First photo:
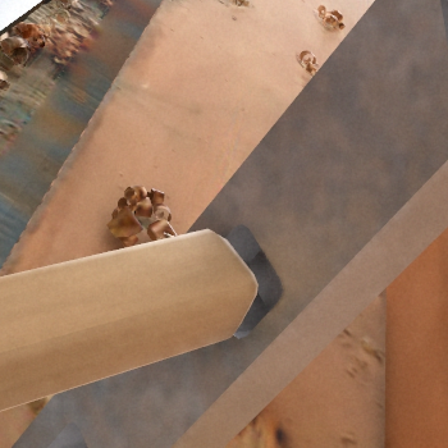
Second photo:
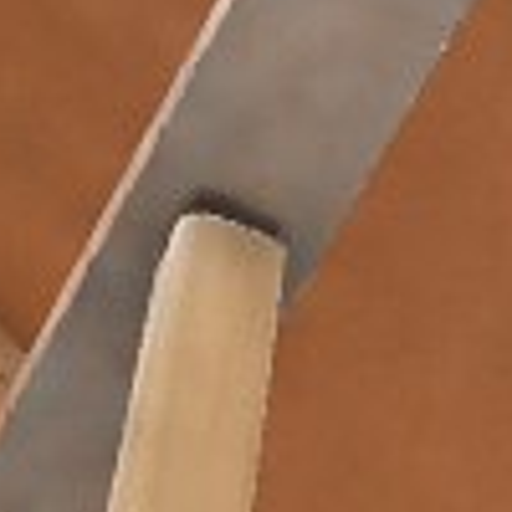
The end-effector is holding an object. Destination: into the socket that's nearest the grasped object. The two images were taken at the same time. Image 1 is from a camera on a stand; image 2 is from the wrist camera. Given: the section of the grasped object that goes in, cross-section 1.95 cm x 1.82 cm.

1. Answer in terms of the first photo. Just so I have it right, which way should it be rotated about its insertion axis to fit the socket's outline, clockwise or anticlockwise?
Clockwise
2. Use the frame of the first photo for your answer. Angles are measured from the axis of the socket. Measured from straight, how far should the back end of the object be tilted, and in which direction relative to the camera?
8°, toward the camera
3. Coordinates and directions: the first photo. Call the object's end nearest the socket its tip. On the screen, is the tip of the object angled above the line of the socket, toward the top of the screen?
Yes
